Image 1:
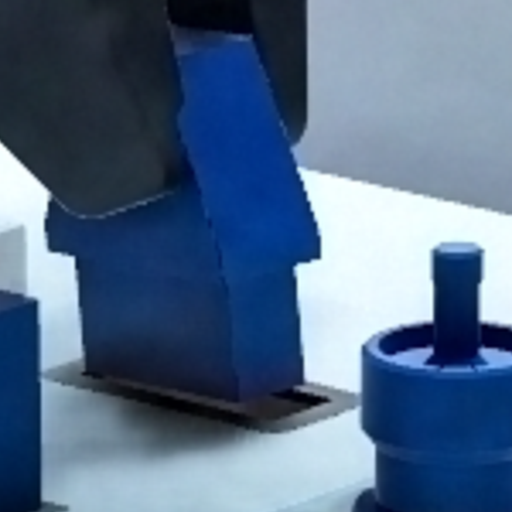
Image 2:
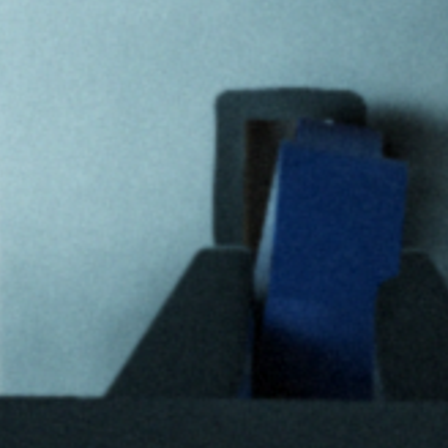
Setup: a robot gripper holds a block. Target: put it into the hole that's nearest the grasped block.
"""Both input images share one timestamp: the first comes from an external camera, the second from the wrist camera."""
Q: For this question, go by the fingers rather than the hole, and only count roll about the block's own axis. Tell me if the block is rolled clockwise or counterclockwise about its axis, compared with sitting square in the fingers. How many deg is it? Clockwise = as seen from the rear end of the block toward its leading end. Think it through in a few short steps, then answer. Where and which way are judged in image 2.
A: Across its leading end, its midline runs from (277, 221) to (358, 236)
Square in the fingers, that would run from (276, 228) to (359, 228)
So it's rolled about 11° clockwise
So: 11° clockwise

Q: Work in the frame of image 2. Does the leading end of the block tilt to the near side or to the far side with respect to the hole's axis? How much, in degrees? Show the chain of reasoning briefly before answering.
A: If it were straight, the block would be seen about 17° from end-on
It's seen about 23° from end-on
Its rear end leans 23 - 17 = 6° to the far side, so its leading end points to the near side
So: 6° to the near side

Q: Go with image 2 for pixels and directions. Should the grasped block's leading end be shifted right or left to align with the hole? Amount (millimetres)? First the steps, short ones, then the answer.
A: Leading end at (317, 228), hole at (288, 233)
Gap along the axis ≈ 1.4 mm
Pushed straight in, it lands at (318, 223)
Its miss has a component of 28.6 px right
Scale that way ≈ 12.3 px/mm
Offset = 28.6 / 12.3 = 2.3 mm
So: 2.3 mm left

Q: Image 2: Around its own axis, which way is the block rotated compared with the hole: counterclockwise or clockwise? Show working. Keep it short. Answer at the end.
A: Across its leading end, its midline runs from (277, 221) to (358, 236)
Matched to the hole, that would run from (276, 228) to (359, 229)
So it's rolled about 11° clockwise
So: clockwise

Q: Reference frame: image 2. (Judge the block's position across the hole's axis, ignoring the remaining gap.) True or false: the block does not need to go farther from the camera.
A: False

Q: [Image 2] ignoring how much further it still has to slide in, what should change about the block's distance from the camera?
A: make it farther
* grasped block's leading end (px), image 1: (194, 378)
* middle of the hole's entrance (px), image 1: (206, 386)
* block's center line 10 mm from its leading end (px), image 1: (182, 249)
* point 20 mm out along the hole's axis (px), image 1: (205, 131)
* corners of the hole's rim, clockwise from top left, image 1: (76, 373), (140, 352), (337, 399), (273, 421)
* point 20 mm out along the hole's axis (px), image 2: (280, 314)
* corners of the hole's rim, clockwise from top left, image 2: (243, 117), (335, 119), (333, 347), (243, 345)
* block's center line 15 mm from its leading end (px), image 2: (317, 305)
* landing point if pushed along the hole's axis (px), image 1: (194, 396)
